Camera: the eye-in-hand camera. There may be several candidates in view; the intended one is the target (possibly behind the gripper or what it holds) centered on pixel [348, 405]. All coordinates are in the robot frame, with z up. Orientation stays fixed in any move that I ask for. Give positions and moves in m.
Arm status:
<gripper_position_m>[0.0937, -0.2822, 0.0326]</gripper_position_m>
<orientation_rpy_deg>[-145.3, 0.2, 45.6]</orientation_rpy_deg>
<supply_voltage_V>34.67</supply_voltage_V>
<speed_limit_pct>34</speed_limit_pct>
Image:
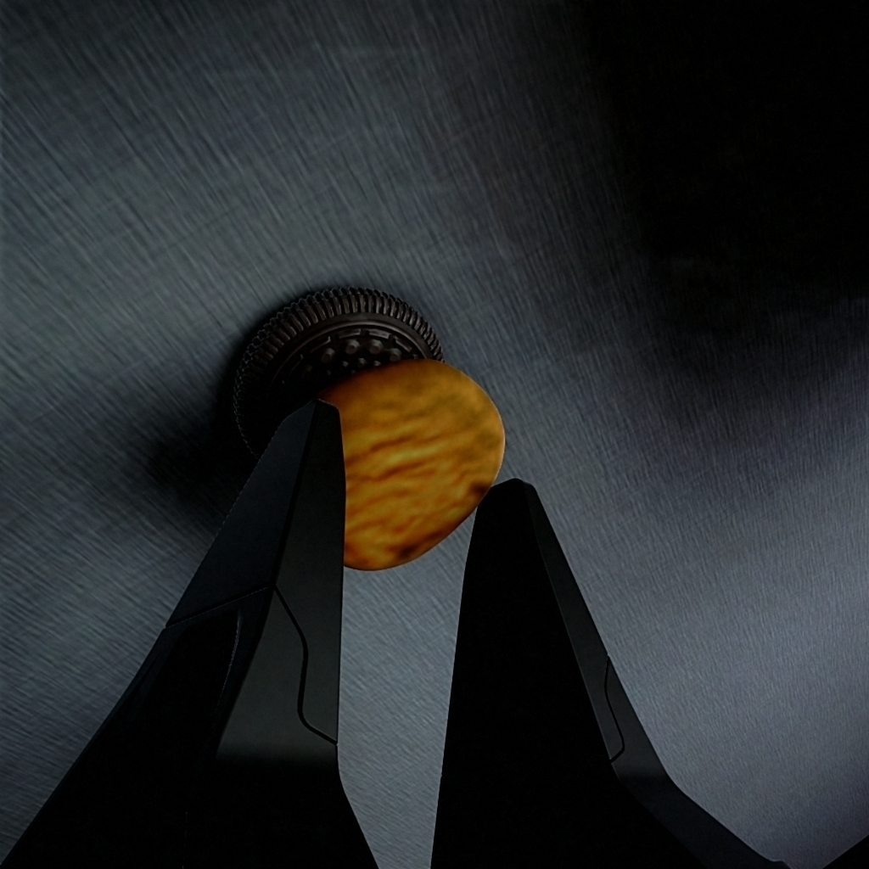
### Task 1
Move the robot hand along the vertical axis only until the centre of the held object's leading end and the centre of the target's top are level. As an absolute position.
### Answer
[0.0937, -0.2822, 0.0155]
